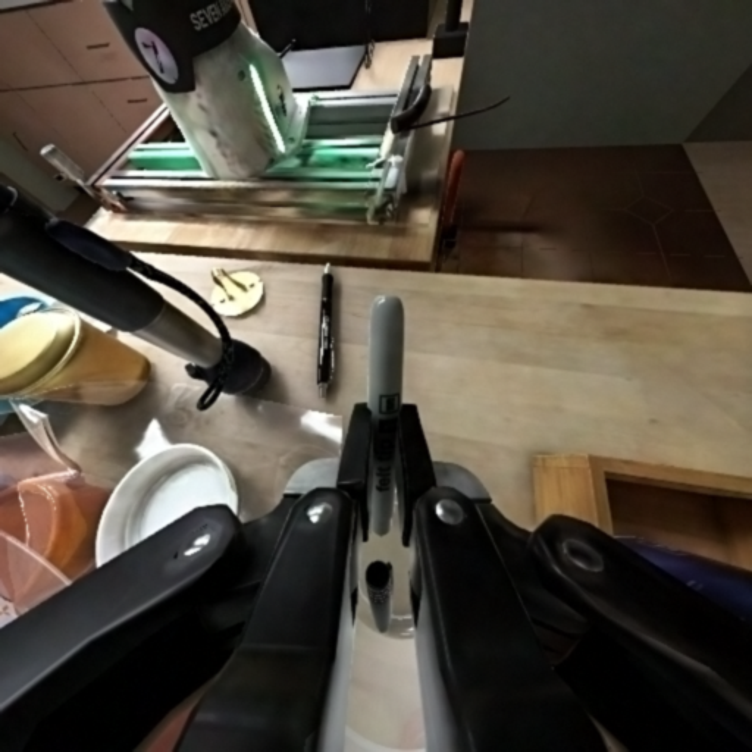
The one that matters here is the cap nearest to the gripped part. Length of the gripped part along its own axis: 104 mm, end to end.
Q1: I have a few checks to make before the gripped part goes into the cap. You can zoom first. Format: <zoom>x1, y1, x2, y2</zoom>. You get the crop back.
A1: <zoom>330, 480, 490, 640</zoom>
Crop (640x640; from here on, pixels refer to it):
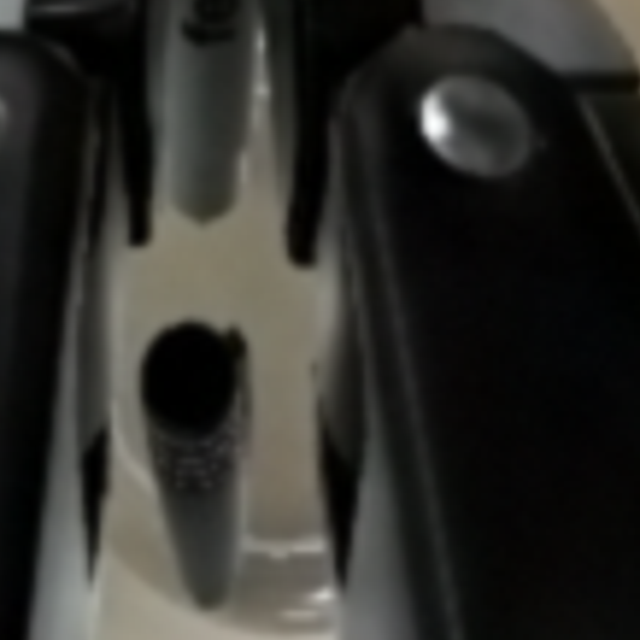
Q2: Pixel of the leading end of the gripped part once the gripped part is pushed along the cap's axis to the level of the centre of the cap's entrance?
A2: (213, 356)
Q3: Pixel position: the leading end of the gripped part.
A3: (201, 220)
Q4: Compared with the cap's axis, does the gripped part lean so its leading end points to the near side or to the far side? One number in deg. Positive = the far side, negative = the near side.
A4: 0
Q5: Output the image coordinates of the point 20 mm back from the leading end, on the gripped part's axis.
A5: (205, 97)
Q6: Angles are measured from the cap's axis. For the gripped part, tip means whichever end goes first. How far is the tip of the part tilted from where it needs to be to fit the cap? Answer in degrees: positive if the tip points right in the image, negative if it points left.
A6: -4°
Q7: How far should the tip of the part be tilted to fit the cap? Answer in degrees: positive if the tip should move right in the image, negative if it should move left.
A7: +4°
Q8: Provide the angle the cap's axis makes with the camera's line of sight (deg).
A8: 26
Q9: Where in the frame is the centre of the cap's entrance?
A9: (188, 374)
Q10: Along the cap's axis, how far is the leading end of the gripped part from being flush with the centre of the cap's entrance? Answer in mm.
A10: 27 mm
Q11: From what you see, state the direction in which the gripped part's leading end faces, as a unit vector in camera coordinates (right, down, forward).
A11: [-0.01, 0.92, 0.38]
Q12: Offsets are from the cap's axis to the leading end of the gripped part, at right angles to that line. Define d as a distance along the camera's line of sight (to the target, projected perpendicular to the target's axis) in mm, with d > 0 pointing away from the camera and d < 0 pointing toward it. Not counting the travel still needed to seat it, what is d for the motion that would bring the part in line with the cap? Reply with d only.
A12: -2
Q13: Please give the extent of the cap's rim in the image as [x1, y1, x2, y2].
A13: [145, 324, 231, 428]
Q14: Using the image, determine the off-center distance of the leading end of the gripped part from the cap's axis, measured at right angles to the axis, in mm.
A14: 4
